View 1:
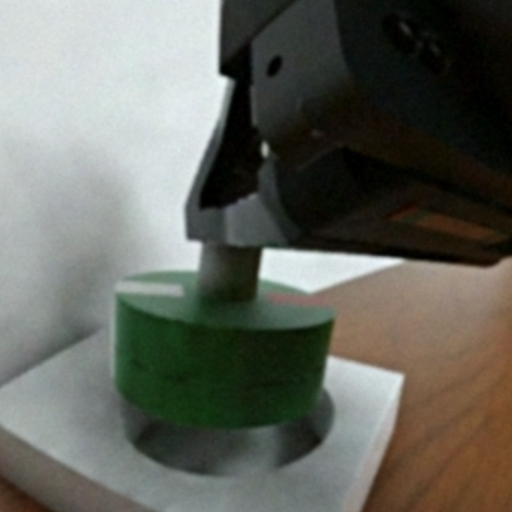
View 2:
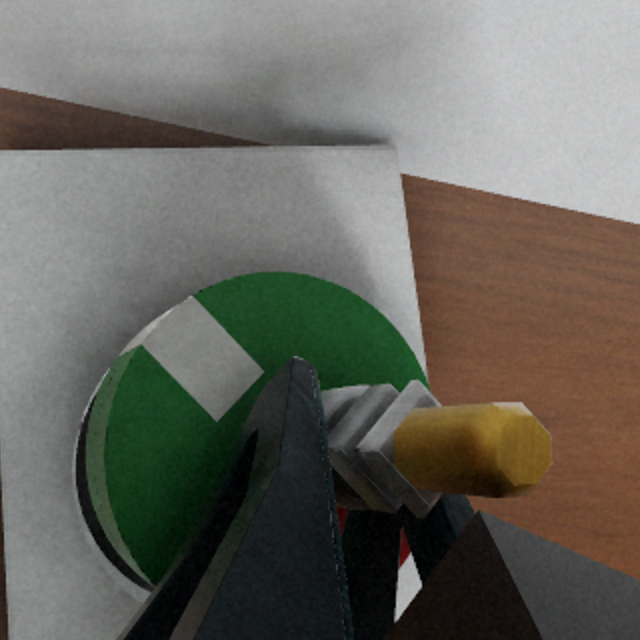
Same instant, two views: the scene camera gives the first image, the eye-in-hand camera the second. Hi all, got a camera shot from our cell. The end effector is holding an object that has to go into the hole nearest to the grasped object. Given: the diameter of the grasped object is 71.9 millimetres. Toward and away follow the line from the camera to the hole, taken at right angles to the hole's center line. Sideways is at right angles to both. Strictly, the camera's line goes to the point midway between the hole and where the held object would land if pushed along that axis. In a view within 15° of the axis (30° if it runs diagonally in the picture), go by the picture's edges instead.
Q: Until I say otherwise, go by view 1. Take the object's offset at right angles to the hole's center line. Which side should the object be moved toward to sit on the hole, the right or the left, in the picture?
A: right
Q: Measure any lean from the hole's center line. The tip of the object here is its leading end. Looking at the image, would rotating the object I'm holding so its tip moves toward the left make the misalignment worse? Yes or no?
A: Yes
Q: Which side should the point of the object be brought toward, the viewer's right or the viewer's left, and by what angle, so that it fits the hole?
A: The viewer's right, 5°
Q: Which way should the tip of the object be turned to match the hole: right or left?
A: Right
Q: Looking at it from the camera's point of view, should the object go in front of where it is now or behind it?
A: front
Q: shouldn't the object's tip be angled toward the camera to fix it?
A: no
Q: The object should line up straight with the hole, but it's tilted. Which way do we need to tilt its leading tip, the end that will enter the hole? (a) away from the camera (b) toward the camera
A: a
